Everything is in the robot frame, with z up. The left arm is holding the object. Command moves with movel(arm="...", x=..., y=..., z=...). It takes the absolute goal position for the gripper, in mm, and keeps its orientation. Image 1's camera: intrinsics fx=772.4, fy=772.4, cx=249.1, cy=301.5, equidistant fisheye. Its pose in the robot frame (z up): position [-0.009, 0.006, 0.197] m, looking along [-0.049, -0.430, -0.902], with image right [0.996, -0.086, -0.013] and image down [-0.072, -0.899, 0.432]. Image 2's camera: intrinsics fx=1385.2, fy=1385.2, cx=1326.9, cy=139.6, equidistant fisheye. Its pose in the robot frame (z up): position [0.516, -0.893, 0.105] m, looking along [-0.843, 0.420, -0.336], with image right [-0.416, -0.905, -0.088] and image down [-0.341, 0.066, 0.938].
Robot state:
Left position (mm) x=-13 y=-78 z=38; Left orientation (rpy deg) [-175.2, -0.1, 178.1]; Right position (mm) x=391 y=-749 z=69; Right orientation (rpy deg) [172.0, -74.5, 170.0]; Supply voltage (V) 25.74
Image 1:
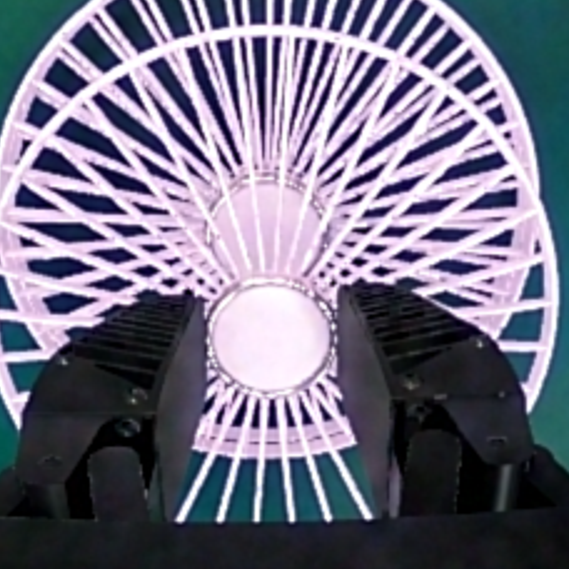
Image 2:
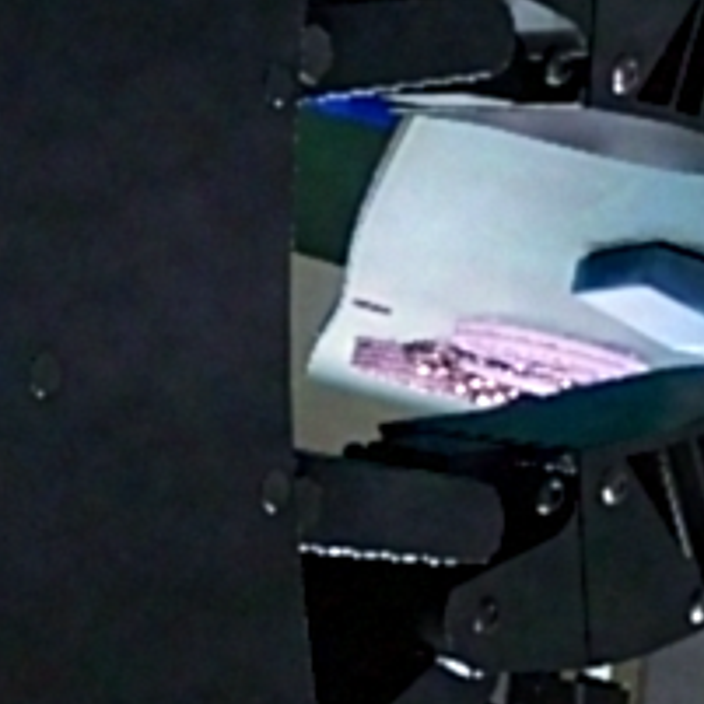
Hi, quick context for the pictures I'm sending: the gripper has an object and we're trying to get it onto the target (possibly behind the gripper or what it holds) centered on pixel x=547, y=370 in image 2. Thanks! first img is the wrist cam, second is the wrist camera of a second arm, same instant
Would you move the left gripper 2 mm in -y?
movel(arm="left", x=-13, y=-80, z=38)

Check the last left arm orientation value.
[-175.2, -0.1, 178.1]
